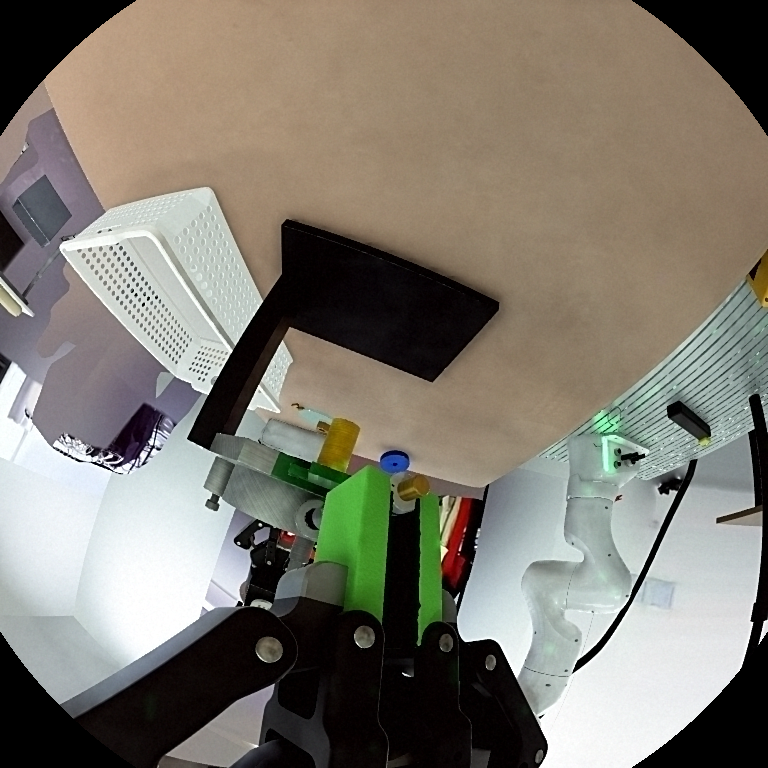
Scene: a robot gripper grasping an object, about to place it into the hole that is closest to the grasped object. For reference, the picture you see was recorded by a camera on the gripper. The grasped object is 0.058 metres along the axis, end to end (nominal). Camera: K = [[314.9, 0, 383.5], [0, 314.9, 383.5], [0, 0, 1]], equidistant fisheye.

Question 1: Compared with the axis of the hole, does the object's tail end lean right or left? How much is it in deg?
23° right
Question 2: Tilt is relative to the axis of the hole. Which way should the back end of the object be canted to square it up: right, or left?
It should be canted left.
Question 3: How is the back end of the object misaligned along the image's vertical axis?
Tilted up
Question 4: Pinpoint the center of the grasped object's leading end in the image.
(322, 518)
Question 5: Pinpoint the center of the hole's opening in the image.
(315, 519)
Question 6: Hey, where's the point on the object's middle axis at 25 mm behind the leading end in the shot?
(355, 508)
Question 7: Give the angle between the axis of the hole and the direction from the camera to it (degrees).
2
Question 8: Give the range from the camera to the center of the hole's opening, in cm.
15.9 cm
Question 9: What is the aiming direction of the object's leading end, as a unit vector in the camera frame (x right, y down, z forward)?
[-0.60, 0.47, 0.64]
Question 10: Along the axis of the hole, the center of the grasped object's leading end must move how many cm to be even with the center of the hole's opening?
Hard to tell from nearly end-on: roughly 1.40 to 3.10 cm. A side view would settle it.
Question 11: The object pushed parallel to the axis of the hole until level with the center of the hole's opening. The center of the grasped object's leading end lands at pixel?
(319, 518)
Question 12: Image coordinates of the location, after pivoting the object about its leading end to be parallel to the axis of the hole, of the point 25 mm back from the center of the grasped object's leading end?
(326, 519)
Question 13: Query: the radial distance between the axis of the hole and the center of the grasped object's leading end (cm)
0.22
